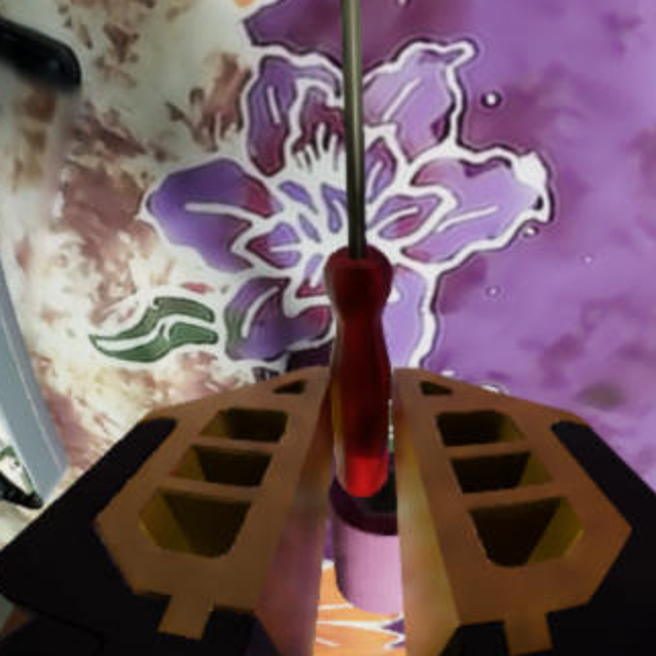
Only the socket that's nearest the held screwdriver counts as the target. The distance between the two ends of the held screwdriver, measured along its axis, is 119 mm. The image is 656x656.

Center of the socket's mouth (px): (389, 490)
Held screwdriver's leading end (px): (362, 485)
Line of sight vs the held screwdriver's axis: 37°
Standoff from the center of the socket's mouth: 6 mm
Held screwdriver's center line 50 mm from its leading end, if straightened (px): (360, 287)
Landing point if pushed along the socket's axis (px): (362, 501)
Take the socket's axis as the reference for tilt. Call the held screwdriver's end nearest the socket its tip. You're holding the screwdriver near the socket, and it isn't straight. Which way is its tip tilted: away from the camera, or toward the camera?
away
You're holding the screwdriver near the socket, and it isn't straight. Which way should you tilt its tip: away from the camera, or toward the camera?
toward
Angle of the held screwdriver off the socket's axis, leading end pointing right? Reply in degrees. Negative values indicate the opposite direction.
0
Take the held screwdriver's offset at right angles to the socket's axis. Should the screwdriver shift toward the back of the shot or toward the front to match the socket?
Toward the back
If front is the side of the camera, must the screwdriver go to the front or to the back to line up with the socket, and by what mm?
To the back, 4 mm.
